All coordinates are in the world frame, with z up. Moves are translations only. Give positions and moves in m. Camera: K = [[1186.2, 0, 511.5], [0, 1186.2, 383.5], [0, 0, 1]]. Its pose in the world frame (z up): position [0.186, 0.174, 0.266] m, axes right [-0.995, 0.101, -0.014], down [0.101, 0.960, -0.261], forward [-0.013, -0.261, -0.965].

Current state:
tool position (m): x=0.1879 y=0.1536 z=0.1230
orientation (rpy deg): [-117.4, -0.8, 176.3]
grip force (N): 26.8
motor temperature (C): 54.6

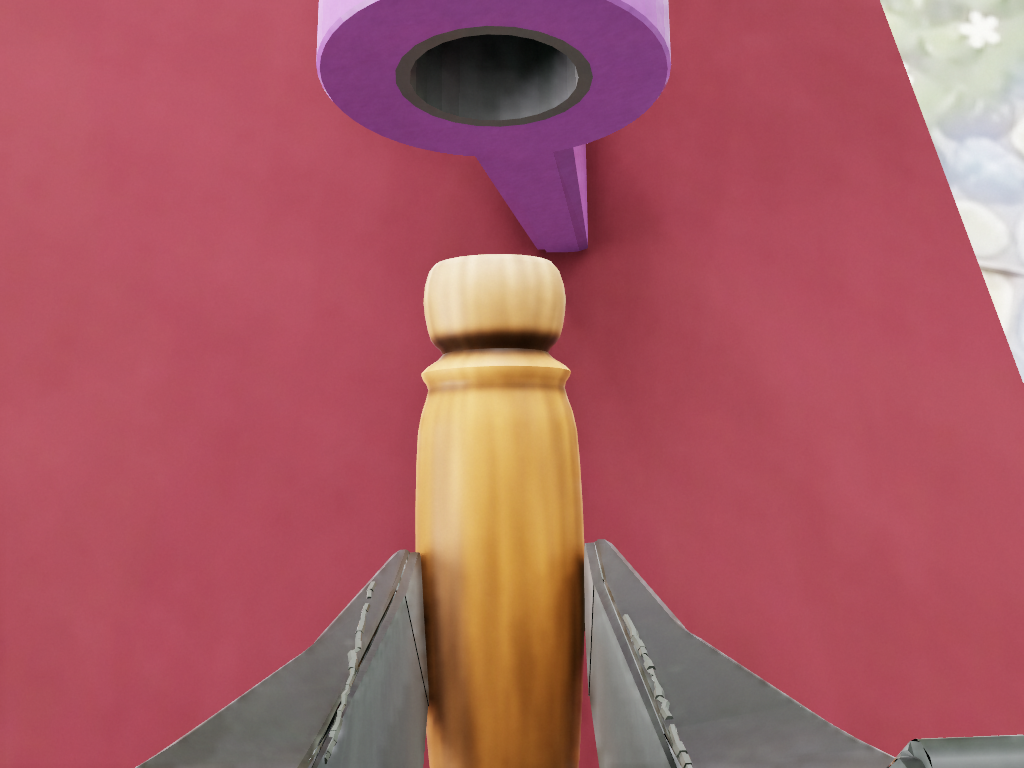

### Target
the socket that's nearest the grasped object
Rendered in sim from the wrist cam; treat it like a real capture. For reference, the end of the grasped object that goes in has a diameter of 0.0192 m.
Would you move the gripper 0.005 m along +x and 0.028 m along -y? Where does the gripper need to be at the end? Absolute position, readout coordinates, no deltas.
x=0.1929 y=0.1256 z=0.1230
